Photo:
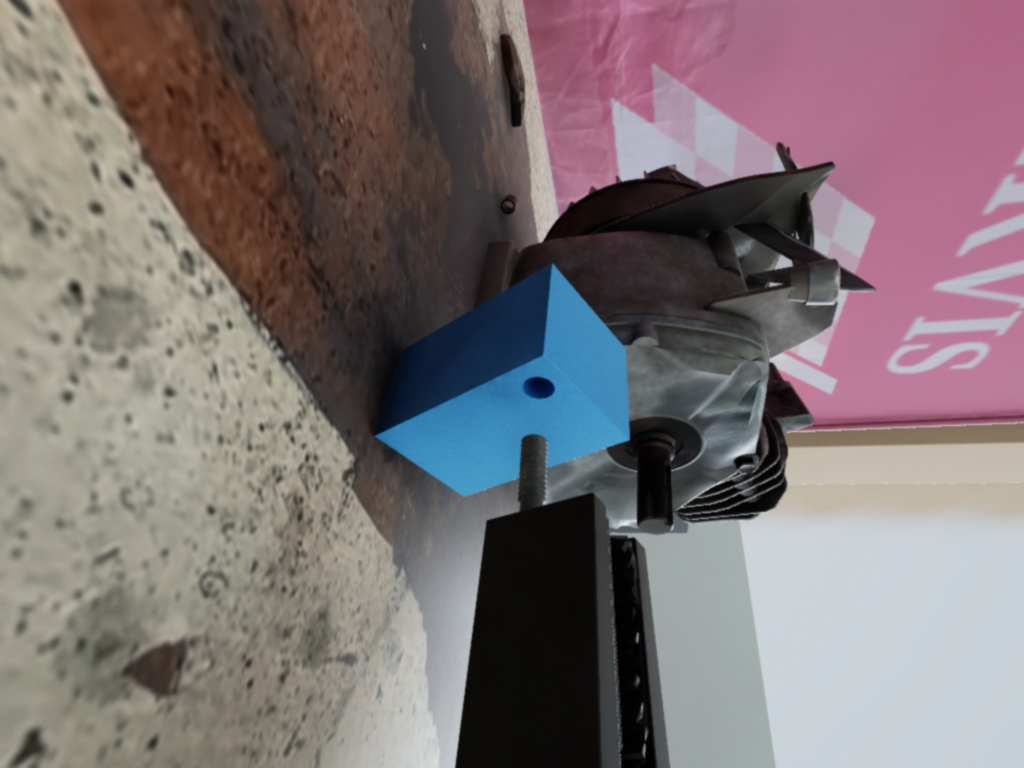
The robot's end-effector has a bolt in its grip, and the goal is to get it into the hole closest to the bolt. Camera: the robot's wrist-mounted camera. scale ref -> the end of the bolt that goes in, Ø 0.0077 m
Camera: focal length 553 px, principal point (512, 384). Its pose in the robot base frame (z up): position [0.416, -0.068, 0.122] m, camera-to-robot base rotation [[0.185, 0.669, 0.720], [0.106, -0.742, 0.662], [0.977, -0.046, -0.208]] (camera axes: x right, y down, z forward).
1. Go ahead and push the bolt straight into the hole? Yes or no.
No. Swing the bolt's back end 2.5° to the left, pivoting on its leading end. Shift the bolt 8.6 mm nearer to the camera. Then slide it straight in.
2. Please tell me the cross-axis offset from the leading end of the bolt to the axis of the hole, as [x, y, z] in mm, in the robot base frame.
[-8.5, 0.0, 1.5]
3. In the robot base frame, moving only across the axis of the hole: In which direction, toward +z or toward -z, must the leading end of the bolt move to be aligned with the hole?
+z
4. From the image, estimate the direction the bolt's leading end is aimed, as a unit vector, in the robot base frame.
[0.01, 1.00, -0.05]
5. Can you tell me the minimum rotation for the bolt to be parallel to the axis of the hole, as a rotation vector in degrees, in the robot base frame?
[3, 0, 0]
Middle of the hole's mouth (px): (538, 388)
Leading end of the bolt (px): (534, 442)
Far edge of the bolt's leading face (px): (533, 450)
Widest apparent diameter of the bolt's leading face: 27 px
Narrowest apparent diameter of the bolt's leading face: 16 px
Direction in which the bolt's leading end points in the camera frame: [0.06, -0.74, 0.67]
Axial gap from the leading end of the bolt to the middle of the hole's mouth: 13.6 mm
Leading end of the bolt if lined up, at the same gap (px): (534, 424)
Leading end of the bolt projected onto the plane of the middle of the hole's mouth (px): (537, 406)
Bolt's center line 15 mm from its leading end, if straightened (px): (530, 486)
